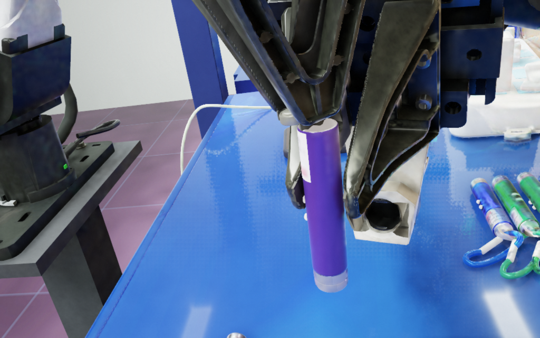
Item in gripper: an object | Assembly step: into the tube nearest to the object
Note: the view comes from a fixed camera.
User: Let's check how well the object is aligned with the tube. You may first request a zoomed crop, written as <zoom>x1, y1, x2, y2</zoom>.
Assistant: <zoom>240, 40, 380, 180</zoom>
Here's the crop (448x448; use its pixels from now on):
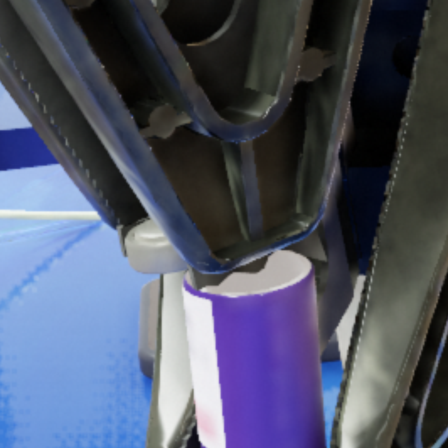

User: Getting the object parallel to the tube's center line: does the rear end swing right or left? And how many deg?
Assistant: right, 4°

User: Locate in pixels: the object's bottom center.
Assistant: (174, 257)

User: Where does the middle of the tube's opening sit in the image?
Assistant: (248, 272)

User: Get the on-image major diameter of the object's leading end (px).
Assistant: 91 px

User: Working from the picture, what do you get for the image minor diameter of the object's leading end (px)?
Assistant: 30 px

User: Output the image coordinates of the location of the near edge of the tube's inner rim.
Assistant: (251, 292)

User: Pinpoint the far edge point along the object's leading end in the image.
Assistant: (173, 242)

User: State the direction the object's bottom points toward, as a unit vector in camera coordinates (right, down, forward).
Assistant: [0.21, 0.89, 0.41]

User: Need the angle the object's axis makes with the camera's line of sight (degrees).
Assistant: 71°

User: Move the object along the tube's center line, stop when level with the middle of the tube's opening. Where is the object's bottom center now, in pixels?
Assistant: (177, 280)

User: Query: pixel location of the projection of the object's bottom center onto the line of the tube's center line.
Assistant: (245, 249)
